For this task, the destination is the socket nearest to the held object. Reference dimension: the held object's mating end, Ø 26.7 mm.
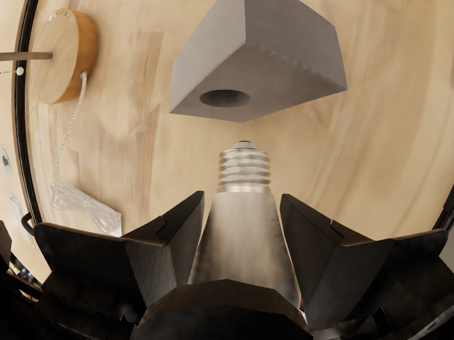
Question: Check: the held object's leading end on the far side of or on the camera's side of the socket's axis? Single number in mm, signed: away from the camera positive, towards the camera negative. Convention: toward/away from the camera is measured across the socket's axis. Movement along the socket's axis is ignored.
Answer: -0.6

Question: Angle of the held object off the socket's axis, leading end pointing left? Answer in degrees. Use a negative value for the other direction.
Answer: -1

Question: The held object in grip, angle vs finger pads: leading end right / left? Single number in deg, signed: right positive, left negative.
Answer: -1

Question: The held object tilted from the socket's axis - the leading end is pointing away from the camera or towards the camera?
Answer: away
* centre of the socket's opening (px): (225, 99)
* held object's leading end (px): (244, 142)
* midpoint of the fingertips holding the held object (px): (243, 204)
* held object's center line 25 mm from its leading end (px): (244, 190)
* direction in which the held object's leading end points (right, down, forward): [0.03, -0.98, 0.21]
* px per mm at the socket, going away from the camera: 0.6
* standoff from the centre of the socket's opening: 23.7 mm
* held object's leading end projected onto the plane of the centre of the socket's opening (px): (244, 99)
